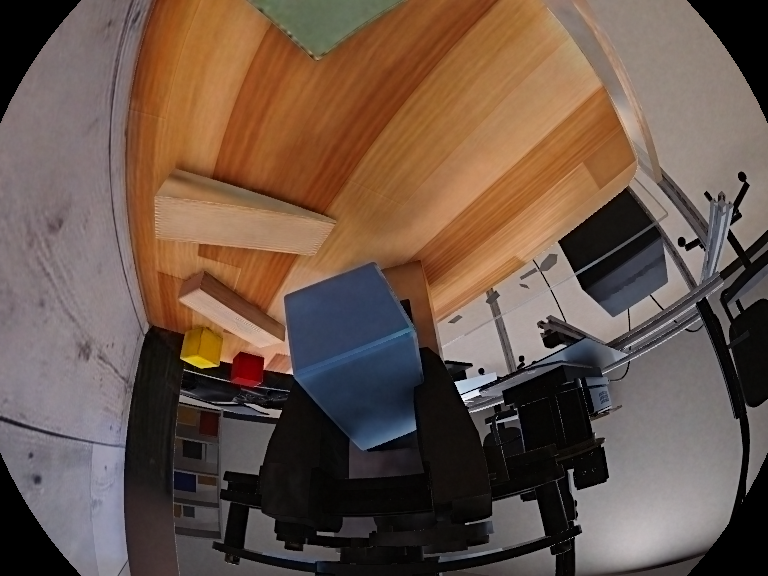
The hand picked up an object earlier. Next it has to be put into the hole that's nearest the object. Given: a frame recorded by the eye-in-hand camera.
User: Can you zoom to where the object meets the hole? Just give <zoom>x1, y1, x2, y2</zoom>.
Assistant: <zoom>250, 280, 470, 500</zoom>
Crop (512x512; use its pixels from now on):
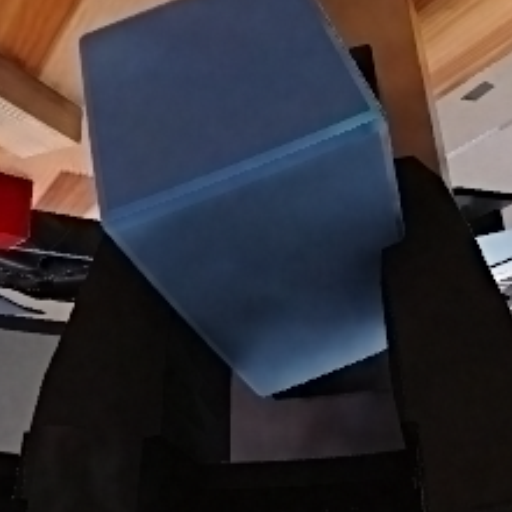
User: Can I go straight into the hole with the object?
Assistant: Not yet. Tilt the object's rear end 15° down in the image, pivoting on its leading end. Twist it 18° clockwise, as seen from its rear end. Shift the object 2 mm down in the image and 1 mm away from the camera. Then slide it straight in.
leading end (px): [311, 297]
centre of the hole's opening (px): [337, 319]
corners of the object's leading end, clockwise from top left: [214, 260], [356, 203], [421, 335], [260, 400]
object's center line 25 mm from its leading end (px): [280, 234]
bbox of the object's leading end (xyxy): [214, 203, 421, 400]
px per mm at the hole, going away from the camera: 4.6
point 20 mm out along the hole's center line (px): [309, 308]
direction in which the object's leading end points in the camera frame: [0.18, 0.71, 0.68]
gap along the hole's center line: 24 mm
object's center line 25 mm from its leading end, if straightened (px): [261, 273]
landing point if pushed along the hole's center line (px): [345, 313]
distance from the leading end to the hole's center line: 2 mm
